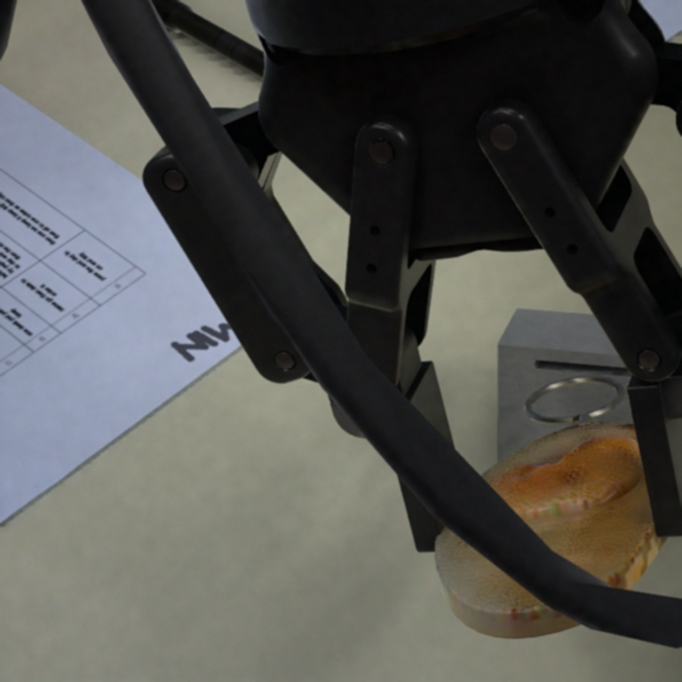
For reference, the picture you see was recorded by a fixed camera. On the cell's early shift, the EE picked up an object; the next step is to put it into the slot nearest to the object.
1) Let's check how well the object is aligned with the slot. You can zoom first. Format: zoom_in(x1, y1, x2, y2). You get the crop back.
zoom_in(382, 270, 682, 570)
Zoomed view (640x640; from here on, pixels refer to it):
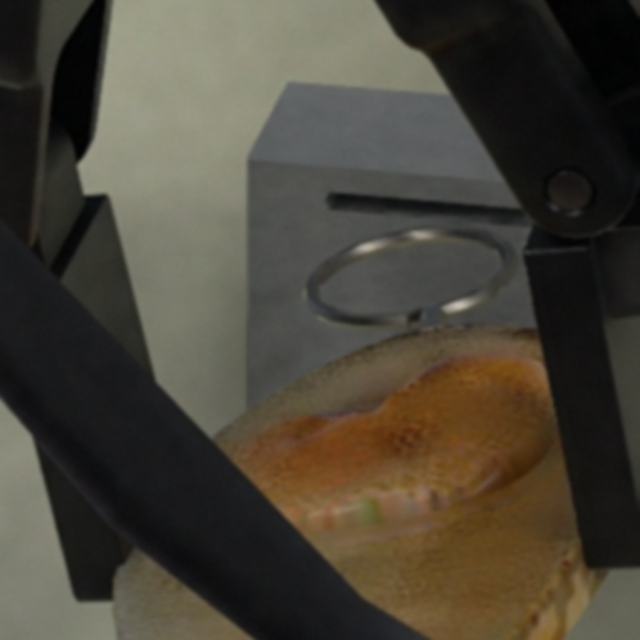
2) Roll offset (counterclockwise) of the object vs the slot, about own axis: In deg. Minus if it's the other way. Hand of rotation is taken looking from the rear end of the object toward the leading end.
11.2
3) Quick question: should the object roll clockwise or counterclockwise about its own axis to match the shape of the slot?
Clockwise
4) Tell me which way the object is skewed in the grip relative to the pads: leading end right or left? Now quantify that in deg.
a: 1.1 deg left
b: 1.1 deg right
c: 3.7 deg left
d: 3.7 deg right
c
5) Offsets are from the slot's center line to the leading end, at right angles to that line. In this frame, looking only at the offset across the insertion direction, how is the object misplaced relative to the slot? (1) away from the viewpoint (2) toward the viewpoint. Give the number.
2
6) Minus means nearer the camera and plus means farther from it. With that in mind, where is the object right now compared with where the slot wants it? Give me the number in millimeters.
-3.4 mm
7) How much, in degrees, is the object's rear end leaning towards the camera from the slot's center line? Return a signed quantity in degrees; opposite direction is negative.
-1.0
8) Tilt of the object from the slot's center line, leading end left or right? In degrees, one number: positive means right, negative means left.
-1.0
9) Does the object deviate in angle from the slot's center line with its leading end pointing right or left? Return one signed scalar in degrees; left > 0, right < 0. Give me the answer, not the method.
1.0
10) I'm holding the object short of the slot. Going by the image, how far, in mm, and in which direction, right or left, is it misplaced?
0.8 mm, right
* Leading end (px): (428, 231)
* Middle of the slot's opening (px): (430, 209)
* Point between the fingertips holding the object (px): (386, 552)
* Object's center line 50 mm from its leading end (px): (355, 419)
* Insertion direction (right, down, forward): [0.27, -0.38, 0.88]
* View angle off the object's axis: 26.6 deg
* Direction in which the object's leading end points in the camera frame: [0.26, -0.40, 0.88]
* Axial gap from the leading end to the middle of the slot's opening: 13.1 mm
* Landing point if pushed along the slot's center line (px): (446, 189)
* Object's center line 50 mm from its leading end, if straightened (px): (350, 409)
